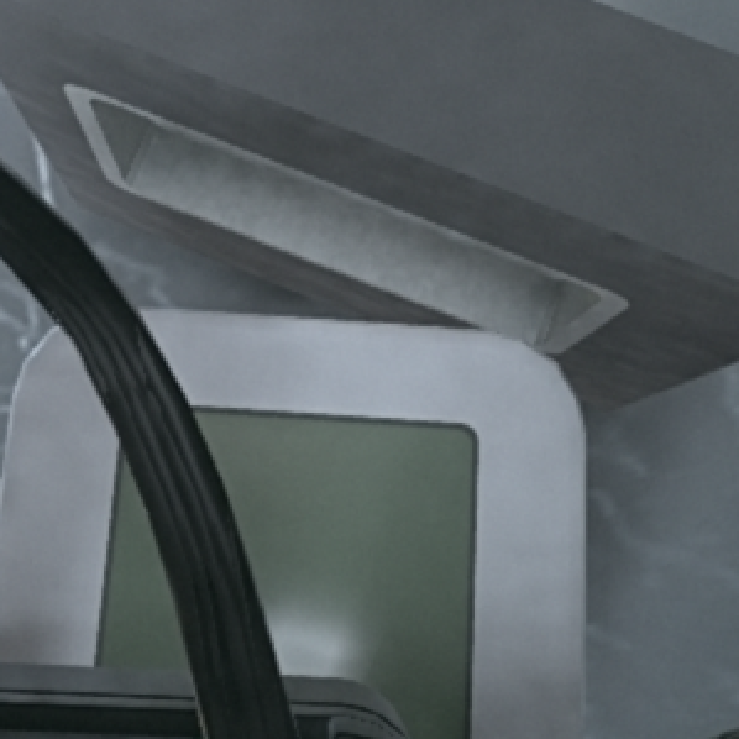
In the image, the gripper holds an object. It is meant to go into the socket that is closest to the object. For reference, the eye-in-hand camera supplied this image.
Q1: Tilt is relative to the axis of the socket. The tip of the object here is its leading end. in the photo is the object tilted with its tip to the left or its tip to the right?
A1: left

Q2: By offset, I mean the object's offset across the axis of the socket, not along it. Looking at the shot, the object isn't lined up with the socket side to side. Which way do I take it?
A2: Left

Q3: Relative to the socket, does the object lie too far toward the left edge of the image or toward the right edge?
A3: It lies too far toward the right edge.

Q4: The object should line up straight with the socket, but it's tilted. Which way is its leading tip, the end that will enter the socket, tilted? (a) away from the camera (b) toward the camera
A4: a

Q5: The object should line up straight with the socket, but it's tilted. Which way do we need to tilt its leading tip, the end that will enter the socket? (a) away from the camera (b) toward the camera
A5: b

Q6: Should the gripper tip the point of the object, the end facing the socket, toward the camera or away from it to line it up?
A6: Toward the camera
